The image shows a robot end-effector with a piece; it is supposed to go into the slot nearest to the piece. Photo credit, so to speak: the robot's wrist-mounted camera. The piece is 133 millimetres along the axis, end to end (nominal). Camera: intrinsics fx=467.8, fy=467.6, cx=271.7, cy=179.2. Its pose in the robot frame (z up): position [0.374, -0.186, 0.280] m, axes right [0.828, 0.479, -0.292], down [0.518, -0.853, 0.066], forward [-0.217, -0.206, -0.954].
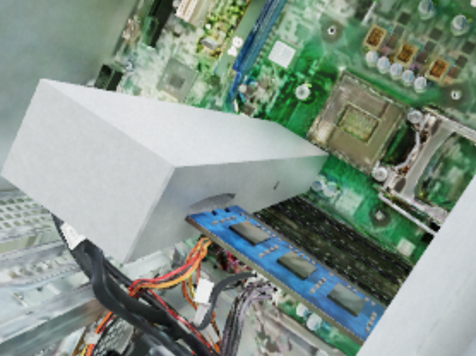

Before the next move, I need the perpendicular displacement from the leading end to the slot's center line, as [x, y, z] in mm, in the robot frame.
[0.0, 1.9, -0.7]

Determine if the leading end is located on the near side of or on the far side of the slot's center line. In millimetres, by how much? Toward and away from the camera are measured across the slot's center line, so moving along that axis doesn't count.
0 mm

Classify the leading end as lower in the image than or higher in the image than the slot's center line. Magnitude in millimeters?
lower, 2 mm

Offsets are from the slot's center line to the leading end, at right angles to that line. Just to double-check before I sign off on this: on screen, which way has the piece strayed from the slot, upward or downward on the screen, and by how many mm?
Downward, 2 mm

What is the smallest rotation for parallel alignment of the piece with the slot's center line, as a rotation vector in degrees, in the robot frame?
[0, 3, 0]

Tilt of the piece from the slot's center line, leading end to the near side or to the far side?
far side

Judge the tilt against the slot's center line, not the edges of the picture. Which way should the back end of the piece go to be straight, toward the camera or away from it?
Away from the camera, by 3.2°.

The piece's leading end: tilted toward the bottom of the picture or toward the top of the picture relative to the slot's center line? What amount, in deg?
up, 1.0°
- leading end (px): (213, 211)
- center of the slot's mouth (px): (213, 202)
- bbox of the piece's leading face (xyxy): [184, 205, 237, 220]
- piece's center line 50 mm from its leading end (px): (371, 321)
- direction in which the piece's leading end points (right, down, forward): [-0.81, -0.52, 0.27]
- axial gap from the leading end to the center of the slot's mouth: 1 mm
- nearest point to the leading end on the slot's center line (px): (217, 205)
